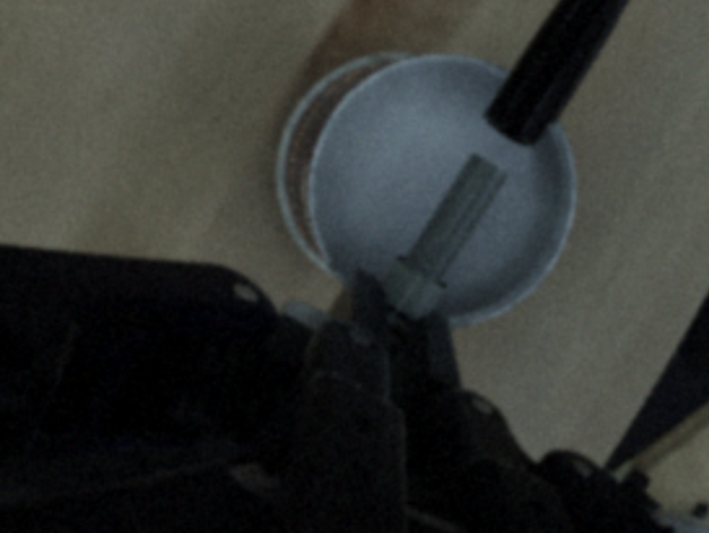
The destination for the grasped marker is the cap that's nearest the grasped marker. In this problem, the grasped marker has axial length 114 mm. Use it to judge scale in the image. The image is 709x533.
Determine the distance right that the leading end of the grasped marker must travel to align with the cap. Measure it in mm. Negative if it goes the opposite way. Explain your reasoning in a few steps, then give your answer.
Leading end at (490, 164), cap at (507, 132)
Gap along the axis ≈ 7.7 mm
Pushed straight in, it lands at (510, 133)
Its miss has a component of 2.7 px right
Scale that way ≈ 4.73 px/mm
Offset = 2.7 / 4.73 = 0.6 mm
Answer: -0.6
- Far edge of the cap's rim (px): (505, 135)
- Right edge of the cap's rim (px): (528, 145)
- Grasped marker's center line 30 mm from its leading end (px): (413, 284)
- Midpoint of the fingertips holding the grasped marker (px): (377, 330)
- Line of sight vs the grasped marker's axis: 88°
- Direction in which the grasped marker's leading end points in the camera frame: [0.54, -0.84, 0.02]
